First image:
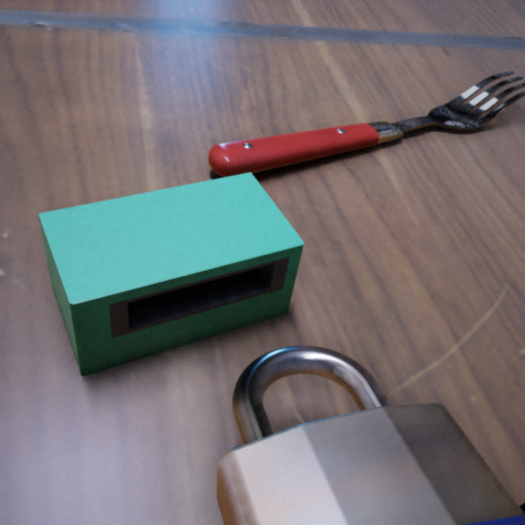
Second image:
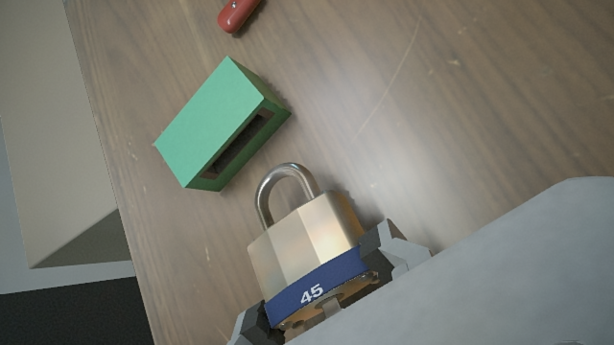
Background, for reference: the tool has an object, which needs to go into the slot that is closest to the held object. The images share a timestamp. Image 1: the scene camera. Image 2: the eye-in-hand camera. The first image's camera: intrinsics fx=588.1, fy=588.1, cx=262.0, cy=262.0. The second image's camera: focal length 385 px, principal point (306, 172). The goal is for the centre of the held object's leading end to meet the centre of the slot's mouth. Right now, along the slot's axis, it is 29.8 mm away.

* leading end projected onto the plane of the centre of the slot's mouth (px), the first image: (235, 273)
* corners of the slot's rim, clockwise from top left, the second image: (257, 113), (268, 119), (218, 174), (205, 171)
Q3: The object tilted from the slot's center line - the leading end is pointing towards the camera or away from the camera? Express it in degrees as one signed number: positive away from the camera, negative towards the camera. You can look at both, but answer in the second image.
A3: 8
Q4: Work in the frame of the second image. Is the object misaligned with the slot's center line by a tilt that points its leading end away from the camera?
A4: yes
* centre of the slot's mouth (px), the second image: (237, 145)
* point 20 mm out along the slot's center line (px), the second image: (256, 170)
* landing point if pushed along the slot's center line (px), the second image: (241, 130)
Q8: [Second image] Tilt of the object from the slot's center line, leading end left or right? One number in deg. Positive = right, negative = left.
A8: 13
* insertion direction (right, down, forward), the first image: [-0.44, -0.66, 0.60]
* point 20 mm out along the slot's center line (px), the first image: (232, 348)
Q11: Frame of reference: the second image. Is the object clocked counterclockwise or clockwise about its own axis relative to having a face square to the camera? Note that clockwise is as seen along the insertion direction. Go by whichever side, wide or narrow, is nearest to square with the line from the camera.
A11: counterclockwise
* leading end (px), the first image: (283, 351)
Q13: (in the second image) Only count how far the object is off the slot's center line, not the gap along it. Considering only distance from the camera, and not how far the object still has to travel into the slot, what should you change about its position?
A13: Move it farther from the camera
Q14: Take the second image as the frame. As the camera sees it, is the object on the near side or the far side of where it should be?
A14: the near side
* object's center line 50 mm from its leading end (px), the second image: (309, 255)
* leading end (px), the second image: (272, 169)
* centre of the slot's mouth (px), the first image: (204, 296)
